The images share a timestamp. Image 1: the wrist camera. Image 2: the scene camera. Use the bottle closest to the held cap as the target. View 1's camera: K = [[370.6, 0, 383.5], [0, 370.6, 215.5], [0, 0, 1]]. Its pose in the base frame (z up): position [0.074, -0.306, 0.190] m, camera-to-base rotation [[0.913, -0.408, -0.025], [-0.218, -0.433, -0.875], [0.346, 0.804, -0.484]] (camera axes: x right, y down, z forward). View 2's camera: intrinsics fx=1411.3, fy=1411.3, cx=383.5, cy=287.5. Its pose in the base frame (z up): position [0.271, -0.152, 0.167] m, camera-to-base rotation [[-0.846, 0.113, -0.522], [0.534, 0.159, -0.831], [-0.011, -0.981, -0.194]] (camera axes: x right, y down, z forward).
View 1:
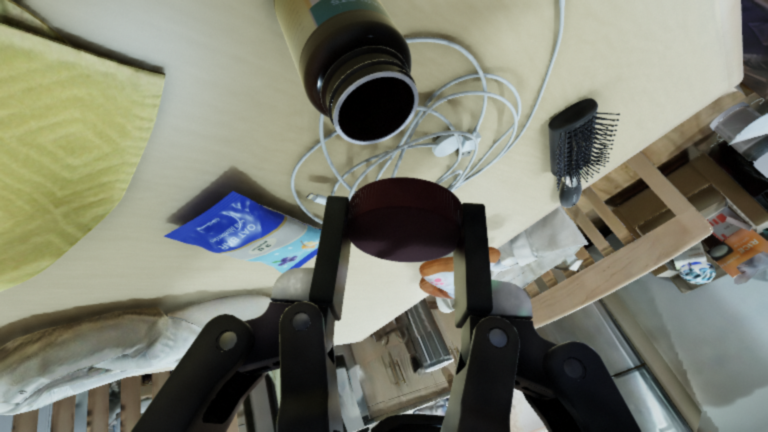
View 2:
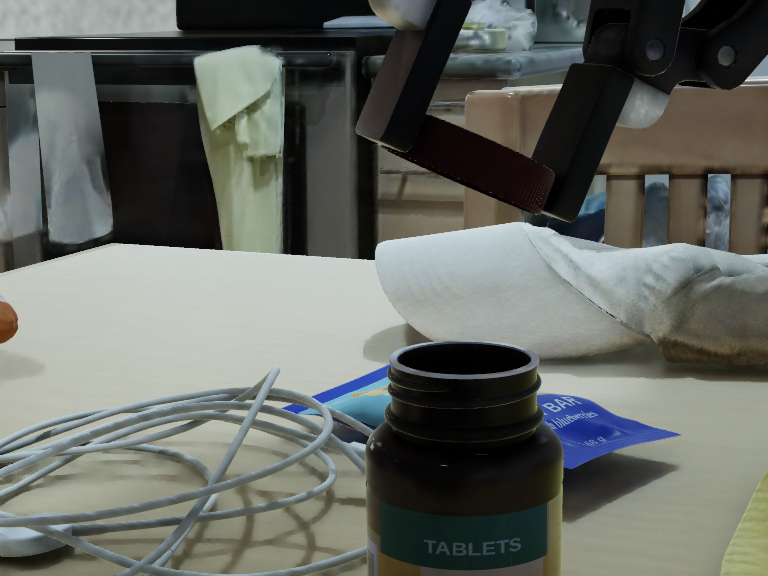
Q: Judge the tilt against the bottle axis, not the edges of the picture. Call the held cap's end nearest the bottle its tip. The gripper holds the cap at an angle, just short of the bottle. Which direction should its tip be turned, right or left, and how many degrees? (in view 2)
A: Right, 23 degrees

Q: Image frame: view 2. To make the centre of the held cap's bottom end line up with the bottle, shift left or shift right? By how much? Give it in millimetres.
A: Right, 1.0 mm

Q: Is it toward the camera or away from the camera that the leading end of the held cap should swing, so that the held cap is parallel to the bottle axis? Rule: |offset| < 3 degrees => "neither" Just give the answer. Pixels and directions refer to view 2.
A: Away

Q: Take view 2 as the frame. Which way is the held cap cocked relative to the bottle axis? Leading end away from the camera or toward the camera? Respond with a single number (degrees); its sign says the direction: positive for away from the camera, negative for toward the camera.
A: -9

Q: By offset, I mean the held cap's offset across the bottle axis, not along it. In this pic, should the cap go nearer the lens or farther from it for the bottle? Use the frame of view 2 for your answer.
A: Nearer

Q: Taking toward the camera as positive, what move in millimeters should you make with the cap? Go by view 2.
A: 12.3 mm
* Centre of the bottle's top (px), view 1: [377, 111]
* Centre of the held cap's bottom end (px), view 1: [405, 212]
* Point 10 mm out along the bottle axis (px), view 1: [386, 129]
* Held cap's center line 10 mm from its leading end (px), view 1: [403, 236]
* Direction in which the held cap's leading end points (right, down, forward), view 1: [0.08, -0.84, 0.53]
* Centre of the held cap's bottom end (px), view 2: [460, 181]
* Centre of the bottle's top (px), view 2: [464, 357]
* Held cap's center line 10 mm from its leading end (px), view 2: [476, 142]
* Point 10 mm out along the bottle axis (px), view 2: [464, 315]
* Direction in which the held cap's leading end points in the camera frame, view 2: [-0.40, 0.92, 0.06]
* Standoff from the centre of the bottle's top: 39.9 mm
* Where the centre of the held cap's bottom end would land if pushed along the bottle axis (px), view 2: [460, 345]
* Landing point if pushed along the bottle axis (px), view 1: [369, 135]

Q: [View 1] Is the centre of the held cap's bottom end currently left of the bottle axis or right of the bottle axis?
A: Left

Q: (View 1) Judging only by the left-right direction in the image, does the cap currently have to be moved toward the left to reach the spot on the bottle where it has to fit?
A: No
